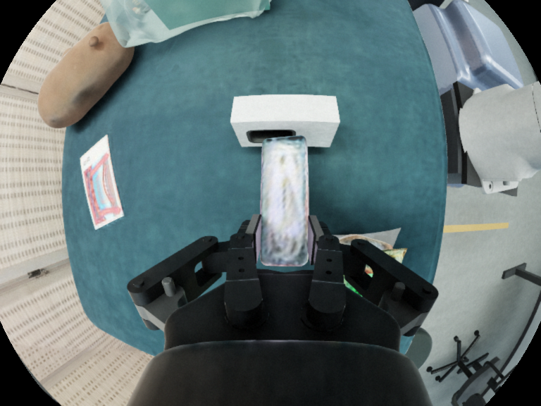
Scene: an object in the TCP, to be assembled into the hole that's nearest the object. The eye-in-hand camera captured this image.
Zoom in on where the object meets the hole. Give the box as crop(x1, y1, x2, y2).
crop(200, 90, 420, 310)
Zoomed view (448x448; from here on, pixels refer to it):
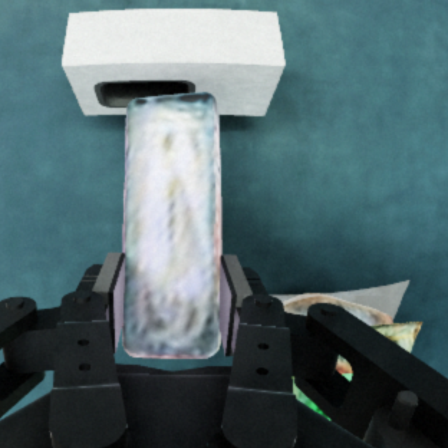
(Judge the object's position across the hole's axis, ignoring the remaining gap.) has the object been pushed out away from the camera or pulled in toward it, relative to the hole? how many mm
pulled in toward the camera, 4.9 mm
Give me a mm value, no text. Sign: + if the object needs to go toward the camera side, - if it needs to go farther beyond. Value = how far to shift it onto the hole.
-4.9
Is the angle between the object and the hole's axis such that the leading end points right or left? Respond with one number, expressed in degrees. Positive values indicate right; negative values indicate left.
-1
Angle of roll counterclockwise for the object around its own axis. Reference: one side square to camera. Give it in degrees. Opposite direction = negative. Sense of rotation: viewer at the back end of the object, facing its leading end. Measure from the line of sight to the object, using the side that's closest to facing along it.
11
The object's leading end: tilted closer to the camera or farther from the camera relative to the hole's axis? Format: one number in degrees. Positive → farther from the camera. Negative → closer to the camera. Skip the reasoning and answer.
1
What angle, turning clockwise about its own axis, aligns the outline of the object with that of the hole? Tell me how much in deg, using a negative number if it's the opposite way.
11
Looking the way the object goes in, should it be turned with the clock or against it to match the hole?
With it
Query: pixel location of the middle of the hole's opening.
[145, 94]
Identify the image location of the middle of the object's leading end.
[172, 102]
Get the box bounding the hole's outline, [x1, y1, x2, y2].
[97, 81, 189, 106]
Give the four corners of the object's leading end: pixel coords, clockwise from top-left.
[128, 96], [210, 87], [215, 107], [139, 115]
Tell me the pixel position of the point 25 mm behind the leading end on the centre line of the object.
[173, 155]
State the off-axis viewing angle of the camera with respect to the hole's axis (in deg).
60
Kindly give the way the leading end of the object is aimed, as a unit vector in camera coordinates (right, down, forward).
[0.02, -0.98, 0.22]
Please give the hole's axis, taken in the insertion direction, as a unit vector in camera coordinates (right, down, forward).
[0.03, -0.98, 0.20]
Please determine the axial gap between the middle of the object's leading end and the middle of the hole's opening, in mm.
6.5
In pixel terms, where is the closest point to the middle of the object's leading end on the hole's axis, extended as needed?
[144, 107]
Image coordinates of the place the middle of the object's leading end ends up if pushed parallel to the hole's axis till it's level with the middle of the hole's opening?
[172, 89]
